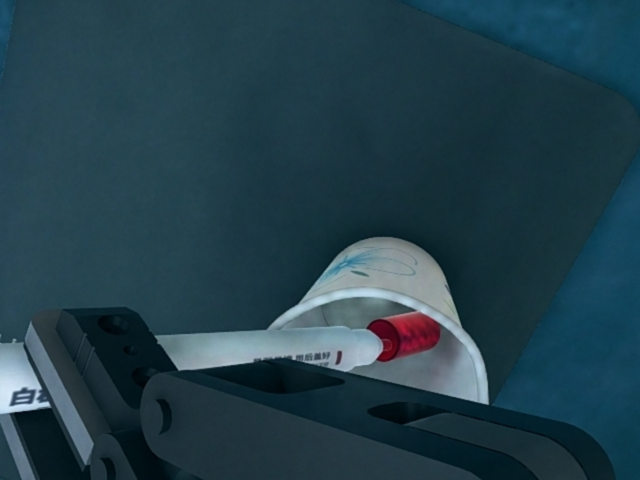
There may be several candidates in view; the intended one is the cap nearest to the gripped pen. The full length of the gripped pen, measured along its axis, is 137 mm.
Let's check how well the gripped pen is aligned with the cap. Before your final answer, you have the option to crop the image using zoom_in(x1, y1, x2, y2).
zoom_in(300, 270, 440, 410)
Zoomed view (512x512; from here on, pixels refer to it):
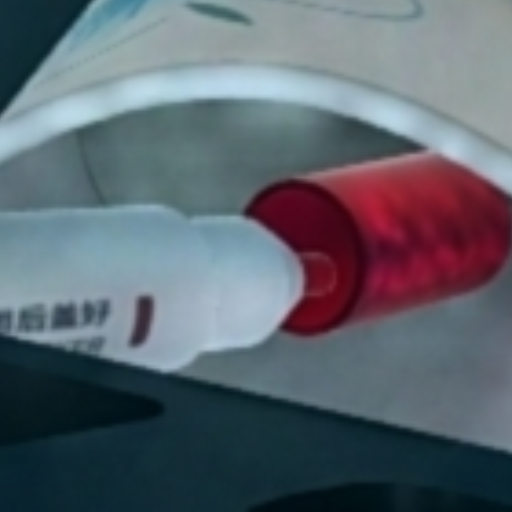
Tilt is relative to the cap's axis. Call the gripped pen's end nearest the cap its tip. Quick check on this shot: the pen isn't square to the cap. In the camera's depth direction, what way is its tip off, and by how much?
Toward the camera, 4°
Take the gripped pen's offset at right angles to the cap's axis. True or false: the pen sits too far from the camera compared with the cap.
False
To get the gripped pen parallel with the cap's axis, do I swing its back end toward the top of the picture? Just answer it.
No
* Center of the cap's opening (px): (297, 258)
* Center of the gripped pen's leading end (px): (326, 273)
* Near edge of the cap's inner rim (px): (353, 244)
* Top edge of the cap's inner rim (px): (280, 190)
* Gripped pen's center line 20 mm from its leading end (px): (188, 285)
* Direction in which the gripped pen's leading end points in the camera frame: [0.70, 0.07, 0.71]
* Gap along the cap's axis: 4 mm
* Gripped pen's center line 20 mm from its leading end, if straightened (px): (206, 304)
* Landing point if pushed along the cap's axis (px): (350, 267)
